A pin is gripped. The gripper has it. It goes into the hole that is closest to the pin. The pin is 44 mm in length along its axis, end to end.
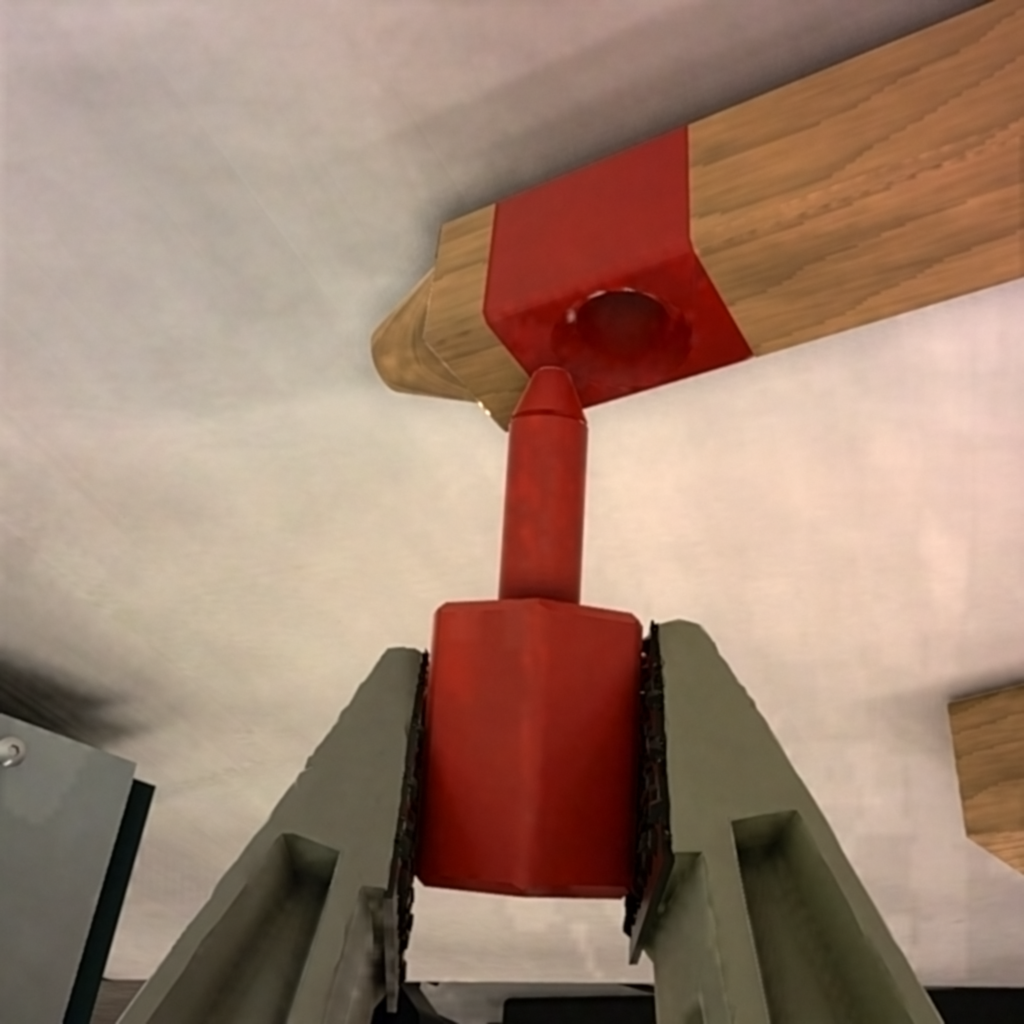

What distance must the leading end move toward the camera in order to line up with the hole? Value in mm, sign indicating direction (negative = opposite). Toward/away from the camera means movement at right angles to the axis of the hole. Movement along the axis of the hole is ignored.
0.5
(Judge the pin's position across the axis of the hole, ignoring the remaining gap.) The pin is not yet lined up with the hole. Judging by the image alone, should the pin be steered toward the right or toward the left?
Toward the right
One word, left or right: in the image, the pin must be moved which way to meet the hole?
right
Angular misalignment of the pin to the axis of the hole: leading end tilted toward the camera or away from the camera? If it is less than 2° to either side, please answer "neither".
toward
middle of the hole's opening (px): (621, 340)
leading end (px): (551, 371)
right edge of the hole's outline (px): (686, 343)
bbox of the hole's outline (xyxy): [558, 295, 685, 382]
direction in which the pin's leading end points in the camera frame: [0.06, -0.97, 0.25]
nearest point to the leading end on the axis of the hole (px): (621, 371)
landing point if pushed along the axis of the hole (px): (554, 341)
